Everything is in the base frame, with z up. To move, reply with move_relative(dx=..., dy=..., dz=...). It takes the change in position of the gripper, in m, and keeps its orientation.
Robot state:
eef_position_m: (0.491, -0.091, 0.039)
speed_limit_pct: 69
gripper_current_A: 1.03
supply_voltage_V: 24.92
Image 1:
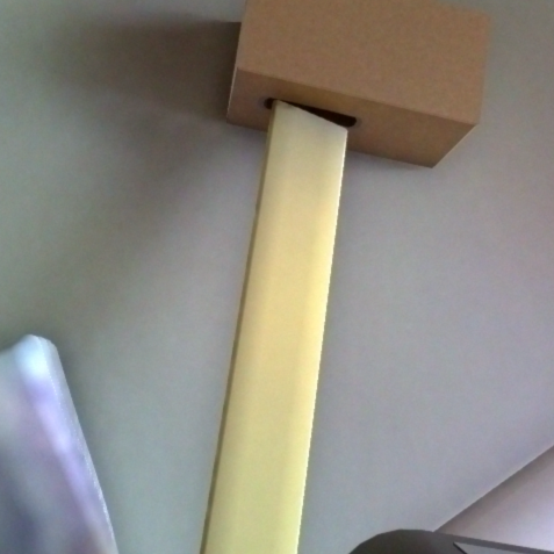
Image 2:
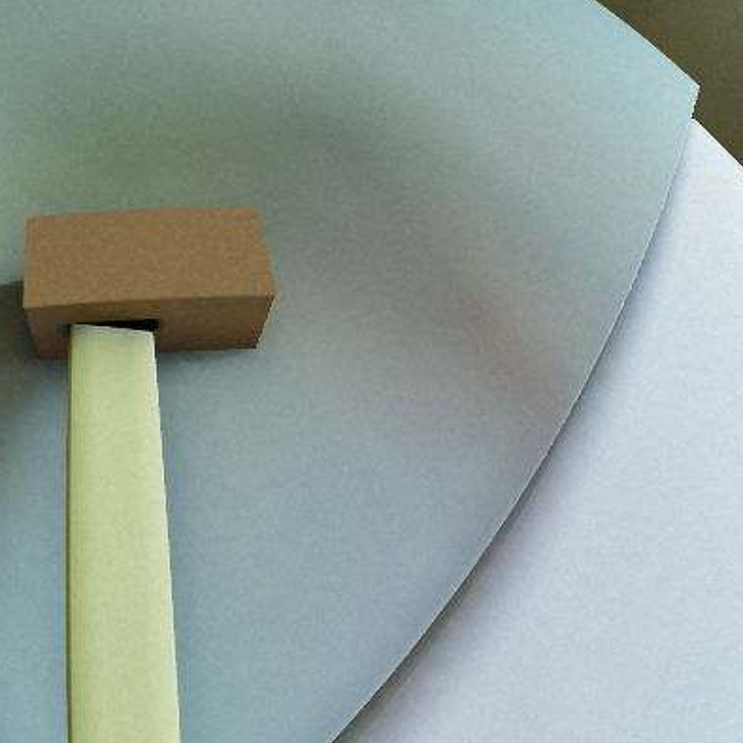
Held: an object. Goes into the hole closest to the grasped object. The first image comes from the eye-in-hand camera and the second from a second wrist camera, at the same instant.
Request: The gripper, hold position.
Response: move_relative(dx=0.000, dy=0.000, dz=0.000)
